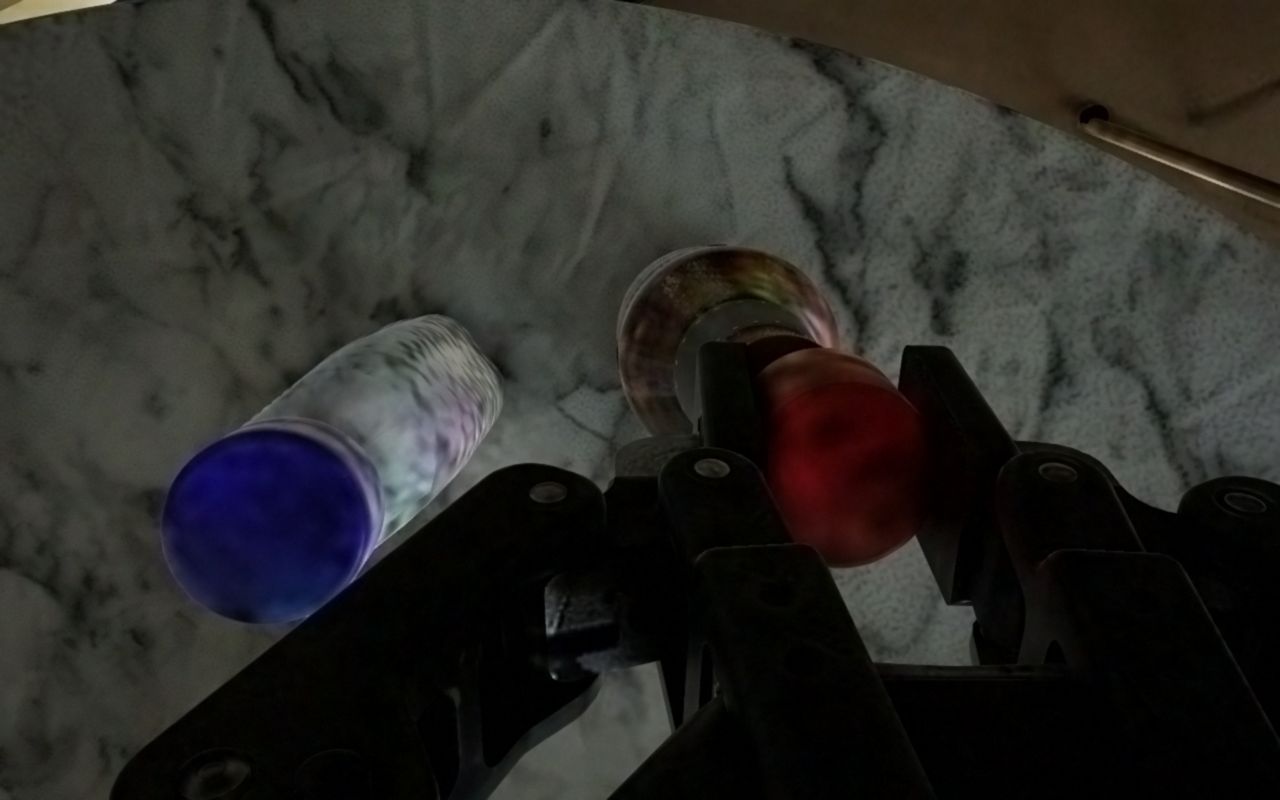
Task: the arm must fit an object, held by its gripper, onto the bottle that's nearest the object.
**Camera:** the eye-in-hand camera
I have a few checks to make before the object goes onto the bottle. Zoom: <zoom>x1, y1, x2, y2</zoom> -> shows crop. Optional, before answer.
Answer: <zoom>620, 180, 1030, 590</zoom>
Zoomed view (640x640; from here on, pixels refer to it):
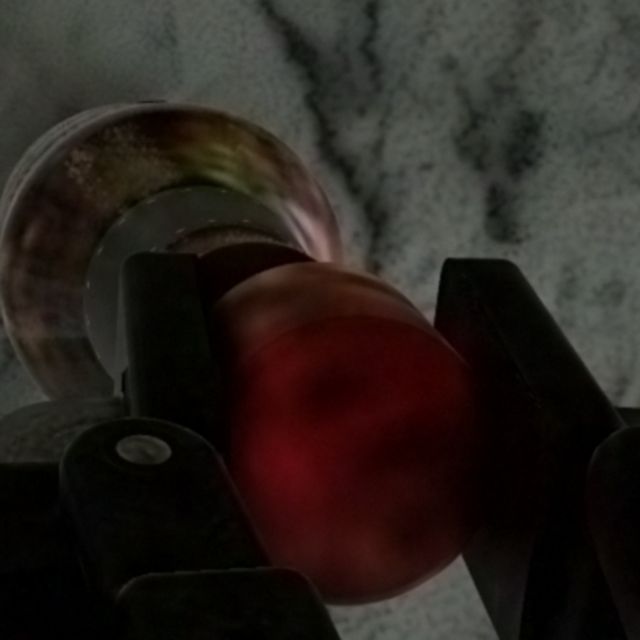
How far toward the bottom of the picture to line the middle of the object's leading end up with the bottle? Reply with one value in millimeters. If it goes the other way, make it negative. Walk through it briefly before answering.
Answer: Leading end at (308, 394), bottle at (253, 351)
Gap along the axis ≈ 3.1 mm
Pushed straight on, it lands at (303, 389)
Its miss has a component of 37.9 px toward the bottom of the picture
Scale that way ≈ 10.26 px/mm
Offset = 37.9 / 10.26 = 3.7 mm
So: -3.7
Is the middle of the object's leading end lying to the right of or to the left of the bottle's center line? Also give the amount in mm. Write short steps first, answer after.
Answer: Leading end at (308, 394), bottle at (253, 351)
Gap along the axis ≈ 3.1 mm
Pushed straight on, it lands at (303, 389)
Its miss has a component of 50.0 px to the right
Scale that way ≈ 10.33 px/mm
Offset = 50.0 / 10.33 = 4.8 mm
So: Right, 4.8 mm
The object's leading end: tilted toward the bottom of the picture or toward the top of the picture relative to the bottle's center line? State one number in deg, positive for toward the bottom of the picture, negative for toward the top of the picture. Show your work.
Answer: Leading end at (308, 394)
20 mm back along its center line: (352, 456)
If it were straight, that would be at (351, 431)
The difference has a component of 25.0 px toward the bottom of the picture
At about 11.75 px/mm, that's 25.0 / 11.75 = 2.1 mm
Its back end leans asin(2.1 / 20) = 6° that way, so its leading end points toward the top of the picture
So: -6
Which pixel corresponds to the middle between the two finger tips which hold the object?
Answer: (303, 341)
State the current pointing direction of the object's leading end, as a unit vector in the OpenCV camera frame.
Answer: [-0.03, -0.23, 0.97]
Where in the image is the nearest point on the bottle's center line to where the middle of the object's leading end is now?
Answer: (258, 356)
